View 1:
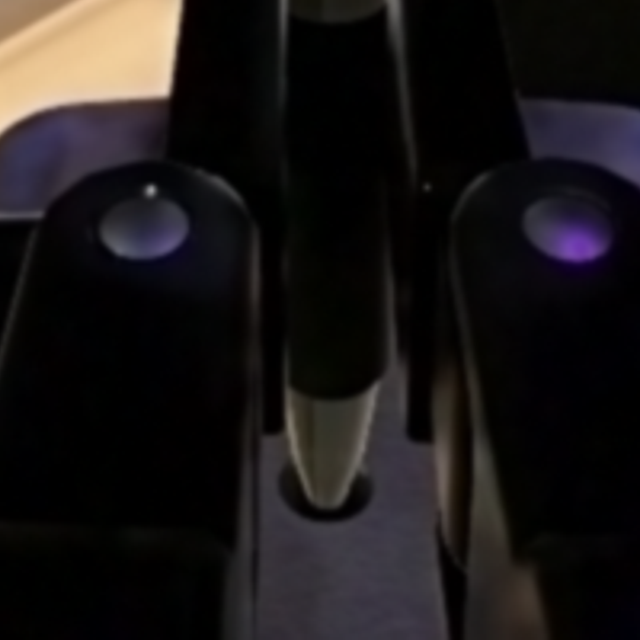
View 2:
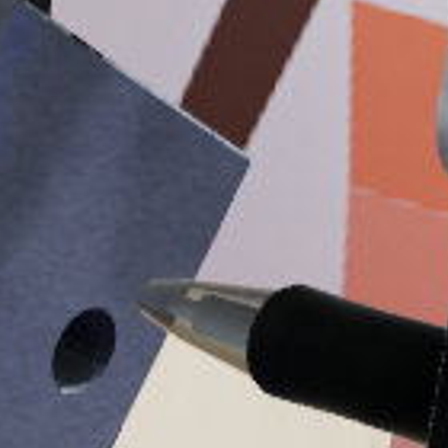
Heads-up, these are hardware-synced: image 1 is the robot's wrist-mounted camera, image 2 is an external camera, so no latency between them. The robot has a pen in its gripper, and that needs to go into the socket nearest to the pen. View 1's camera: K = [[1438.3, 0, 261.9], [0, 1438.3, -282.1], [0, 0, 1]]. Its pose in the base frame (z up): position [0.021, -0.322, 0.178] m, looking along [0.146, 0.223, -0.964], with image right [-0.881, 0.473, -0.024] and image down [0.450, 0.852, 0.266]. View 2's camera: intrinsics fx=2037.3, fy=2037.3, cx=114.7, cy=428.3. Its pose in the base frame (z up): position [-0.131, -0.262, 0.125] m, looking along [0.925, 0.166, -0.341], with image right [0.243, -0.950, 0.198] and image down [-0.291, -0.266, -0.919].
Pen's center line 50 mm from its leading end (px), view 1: (333, 45)
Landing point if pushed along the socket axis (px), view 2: (100, 275)
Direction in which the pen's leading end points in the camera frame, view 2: [-0.74, -0.27, 0.62]
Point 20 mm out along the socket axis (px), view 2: (225, 420)
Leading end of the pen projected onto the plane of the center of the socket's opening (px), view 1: (325, 552)
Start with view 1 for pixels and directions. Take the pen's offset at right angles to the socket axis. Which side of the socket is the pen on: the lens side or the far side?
the lens side
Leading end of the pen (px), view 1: (326, 492)
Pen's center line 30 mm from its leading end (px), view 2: (389, 371)
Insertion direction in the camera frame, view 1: [0.00, 0.96, 0.27]
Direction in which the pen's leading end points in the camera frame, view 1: [0.01, 0.93, 0.37]
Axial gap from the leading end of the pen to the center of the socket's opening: 7.0 mm
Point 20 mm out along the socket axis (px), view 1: (328, 315)
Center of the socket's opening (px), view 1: (325, 484)
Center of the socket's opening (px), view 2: (84, 350)
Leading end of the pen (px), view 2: (149, 298)
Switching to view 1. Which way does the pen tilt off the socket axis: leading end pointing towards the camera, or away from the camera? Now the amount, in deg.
Away, 6°
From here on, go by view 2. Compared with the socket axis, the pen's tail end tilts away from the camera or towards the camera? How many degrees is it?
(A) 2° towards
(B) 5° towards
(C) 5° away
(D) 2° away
A
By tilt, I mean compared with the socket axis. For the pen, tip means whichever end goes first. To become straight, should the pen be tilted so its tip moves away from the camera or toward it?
It should be tilted so its tip moves toward the camera.
